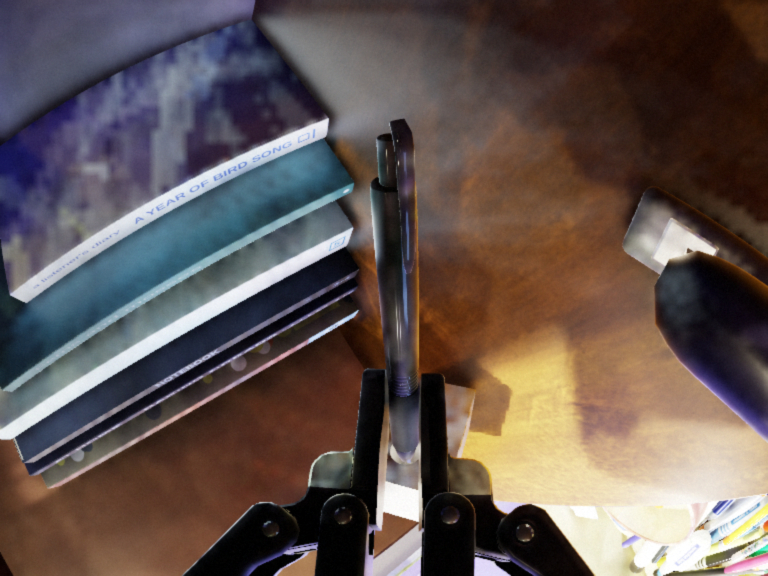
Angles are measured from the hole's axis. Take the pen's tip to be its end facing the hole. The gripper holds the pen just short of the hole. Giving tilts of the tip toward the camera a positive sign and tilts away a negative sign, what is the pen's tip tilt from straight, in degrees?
-5°
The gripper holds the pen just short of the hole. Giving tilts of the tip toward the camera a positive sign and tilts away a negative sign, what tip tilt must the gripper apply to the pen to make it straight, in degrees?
+5°
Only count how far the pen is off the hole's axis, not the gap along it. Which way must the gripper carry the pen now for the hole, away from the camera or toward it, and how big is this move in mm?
Away from the camera, 6.4 mm.
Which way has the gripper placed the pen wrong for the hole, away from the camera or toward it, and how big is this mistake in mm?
Toward the camera, 6.4 mm.
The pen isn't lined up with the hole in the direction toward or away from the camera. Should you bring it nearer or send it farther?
Farther
